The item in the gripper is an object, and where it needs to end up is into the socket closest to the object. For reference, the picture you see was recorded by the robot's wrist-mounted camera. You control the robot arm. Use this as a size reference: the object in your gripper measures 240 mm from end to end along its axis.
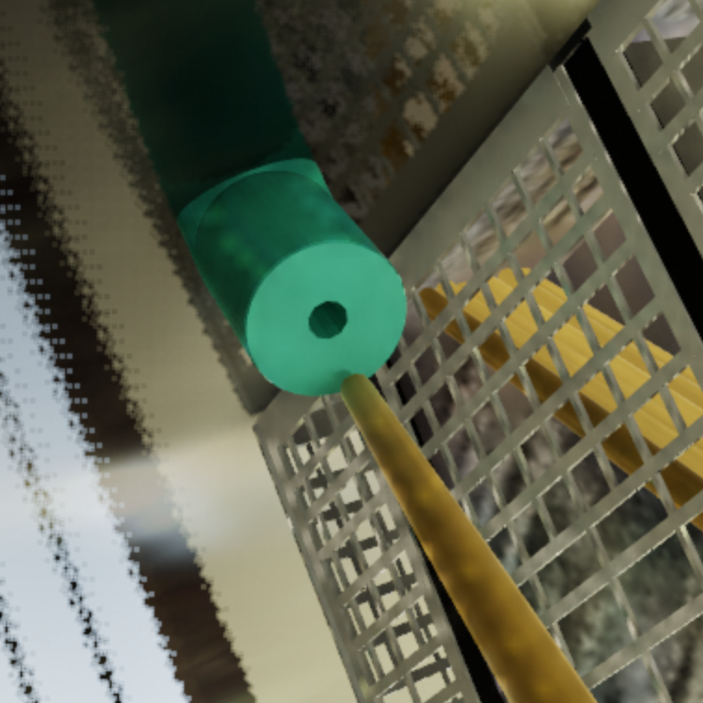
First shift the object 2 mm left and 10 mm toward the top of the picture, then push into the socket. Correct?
No. Tilt the object's tail end 6 degrees right and 9 degrees toward the bottom of the picture, pivoting on its leading end. Then make that move, and guide it straight in.
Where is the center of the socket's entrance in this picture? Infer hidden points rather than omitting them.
[328, 320]
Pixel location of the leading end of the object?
[354, 387]
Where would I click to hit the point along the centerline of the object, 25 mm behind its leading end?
[388, 440]
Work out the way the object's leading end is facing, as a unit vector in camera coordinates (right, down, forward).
[-0.33, -0.12, 0.94]
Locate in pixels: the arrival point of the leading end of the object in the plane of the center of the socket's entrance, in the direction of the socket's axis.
[347, 376]
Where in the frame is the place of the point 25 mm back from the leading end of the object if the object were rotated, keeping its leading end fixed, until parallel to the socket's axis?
[409, 463]
